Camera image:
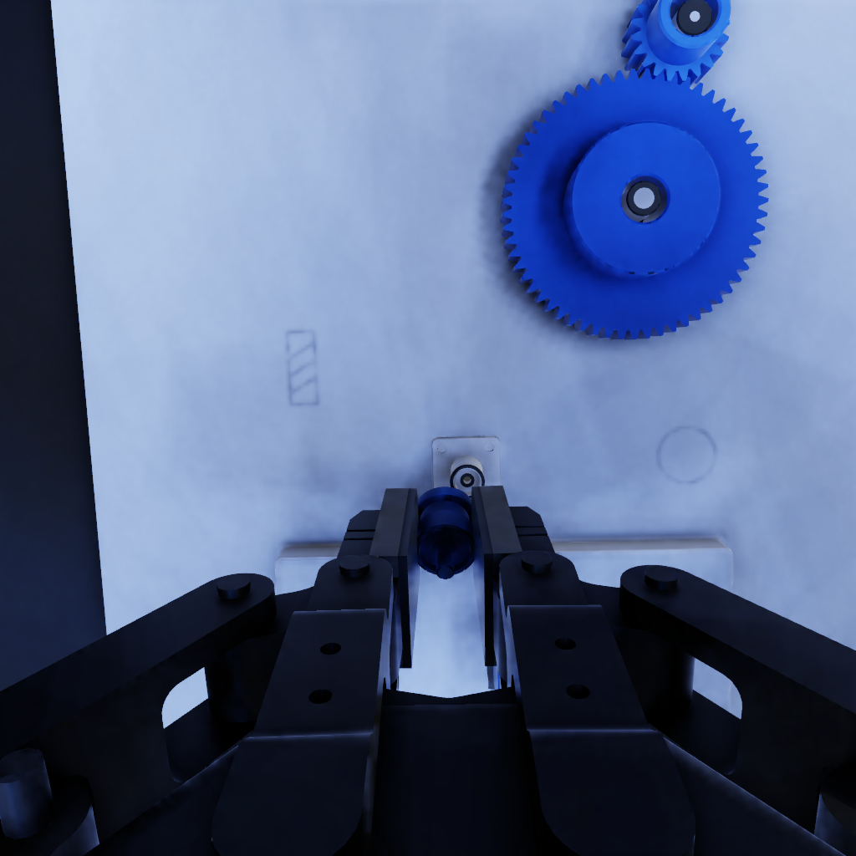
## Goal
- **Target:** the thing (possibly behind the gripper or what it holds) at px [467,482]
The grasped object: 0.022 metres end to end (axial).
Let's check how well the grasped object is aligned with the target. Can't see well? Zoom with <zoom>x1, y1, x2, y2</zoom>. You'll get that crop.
<zoom>340, 430, 530, 620</zoom>
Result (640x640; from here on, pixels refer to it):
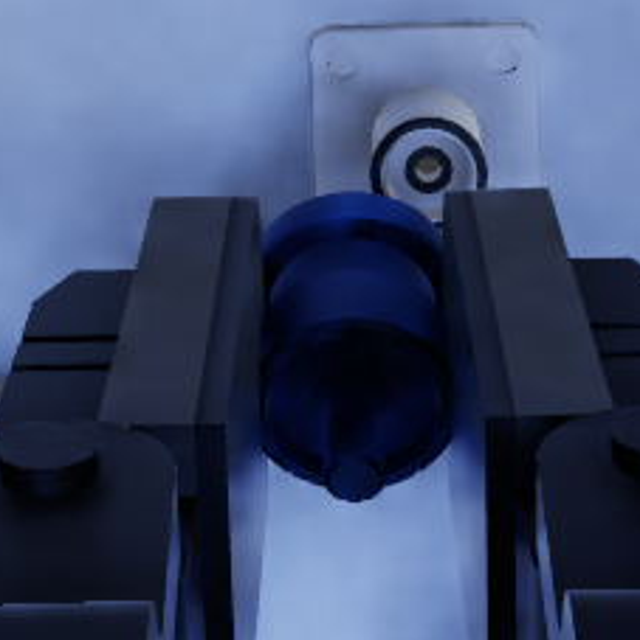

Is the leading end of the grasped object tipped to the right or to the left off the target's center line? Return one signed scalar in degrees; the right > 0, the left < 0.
-1

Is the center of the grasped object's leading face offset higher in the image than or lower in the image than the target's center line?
lower

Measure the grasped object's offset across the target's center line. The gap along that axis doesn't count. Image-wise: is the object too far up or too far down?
Too far down

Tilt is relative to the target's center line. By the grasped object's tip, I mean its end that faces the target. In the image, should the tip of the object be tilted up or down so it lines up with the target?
down

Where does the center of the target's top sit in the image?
[429, 175]

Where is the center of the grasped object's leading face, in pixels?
[352, 277]

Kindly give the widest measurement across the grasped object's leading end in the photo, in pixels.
213 px

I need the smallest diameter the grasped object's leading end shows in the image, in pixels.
175 px

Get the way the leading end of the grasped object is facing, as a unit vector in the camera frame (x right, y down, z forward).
[0.02, -0.45, 0.89]

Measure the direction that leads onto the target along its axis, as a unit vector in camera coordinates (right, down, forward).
[0.04, -0.12, 0.99]

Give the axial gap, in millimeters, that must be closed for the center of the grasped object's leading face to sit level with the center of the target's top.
Unclear from nearly end-on: roughly 0 to 15 mm. A side view would help.

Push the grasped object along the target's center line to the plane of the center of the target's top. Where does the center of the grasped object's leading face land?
[353, 259]

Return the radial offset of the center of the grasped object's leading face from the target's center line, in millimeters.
8.2 mm
